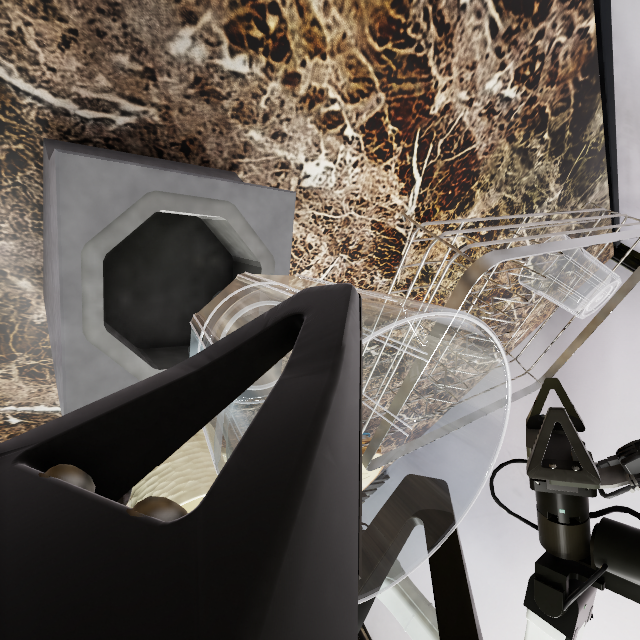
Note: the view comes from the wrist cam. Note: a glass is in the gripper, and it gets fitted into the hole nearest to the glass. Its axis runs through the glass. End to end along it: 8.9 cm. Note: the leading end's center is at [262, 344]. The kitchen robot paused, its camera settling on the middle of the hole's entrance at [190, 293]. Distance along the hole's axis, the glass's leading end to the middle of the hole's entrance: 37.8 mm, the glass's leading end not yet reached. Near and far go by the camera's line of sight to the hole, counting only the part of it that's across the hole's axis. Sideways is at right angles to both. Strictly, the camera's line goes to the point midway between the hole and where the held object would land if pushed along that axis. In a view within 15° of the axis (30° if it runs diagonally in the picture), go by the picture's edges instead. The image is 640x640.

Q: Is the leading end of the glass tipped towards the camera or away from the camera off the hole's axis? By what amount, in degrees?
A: 1° away
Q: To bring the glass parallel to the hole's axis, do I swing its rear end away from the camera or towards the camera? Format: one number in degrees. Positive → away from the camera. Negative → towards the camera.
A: +1
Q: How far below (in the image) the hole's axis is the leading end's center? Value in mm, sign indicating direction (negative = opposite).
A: +4.7
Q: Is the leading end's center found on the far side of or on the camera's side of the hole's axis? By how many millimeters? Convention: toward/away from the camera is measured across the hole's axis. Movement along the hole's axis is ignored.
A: 24.6 mm to the far side
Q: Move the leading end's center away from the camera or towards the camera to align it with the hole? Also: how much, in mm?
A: 24.6 mm towards
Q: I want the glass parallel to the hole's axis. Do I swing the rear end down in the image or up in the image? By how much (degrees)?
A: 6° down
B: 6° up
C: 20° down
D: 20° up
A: B
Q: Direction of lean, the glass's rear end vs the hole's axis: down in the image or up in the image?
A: down
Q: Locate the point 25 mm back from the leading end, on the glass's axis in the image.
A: [288, 368]
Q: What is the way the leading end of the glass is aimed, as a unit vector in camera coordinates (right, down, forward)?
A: [-0.51, -0.30, 0.80]
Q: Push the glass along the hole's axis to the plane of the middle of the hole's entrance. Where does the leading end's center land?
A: [227, 324]
